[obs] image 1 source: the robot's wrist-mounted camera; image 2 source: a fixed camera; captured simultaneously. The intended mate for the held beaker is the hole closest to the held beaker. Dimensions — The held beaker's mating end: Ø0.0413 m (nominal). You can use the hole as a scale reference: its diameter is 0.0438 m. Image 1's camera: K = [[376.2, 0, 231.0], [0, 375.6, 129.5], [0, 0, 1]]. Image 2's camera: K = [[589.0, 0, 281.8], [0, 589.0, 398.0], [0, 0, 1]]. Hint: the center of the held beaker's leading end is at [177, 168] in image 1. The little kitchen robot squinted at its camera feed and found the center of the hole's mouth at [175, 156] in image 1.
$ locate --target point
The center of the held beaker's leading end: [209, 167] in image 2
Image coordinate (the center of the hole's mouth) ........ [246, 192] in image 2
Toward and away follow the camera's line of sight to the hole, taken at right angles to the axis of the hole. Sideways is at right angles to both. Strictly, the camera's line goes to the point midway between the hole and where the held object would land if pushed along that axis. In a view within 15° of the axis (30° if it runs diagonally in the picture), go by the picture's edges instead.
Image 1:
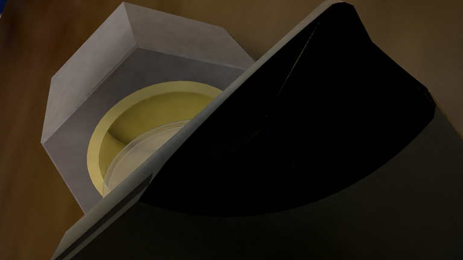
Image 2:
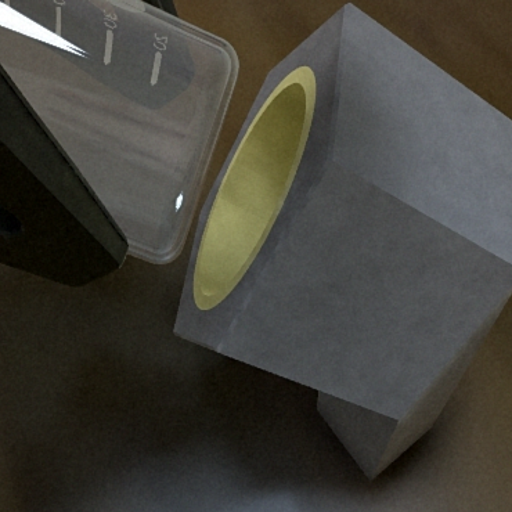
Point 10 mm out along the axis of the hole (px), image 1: [181, 176]
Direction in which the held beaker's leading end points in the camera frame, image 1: [-0.37, -0.67, 0.65]
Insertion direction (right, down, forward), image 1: [-0.31, -0.53, 0.79]
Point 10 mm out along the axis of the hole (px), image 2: [200, 169]
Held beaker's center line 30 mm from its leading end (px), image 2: [48, 100]
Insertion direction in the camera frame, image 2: [0.85, 0.31, 0.42]
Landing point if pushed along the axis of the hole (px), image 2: [251, 188]
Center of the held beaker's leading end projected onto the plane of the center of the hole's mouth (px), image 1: [171, 149]

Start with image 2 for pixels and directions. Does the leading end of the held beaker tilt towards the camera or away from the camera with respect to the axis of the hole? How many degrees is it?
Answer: Towards, 11°

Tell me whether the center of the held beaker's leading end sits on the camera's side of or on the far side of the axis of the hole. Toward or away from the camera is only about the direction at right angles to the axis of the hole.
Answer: Camera's side

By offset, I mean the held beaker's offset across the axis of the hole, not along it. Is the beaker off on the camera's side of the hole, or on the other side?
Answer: the camera's side

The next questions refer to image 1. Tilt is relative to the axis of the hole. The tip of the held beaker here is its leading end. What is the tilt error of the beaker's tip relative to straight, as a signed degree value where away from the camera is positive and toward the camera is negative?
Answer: -12°

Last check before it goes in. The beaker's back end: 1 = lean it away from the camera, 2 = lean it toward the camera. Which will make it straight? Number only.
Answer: 2
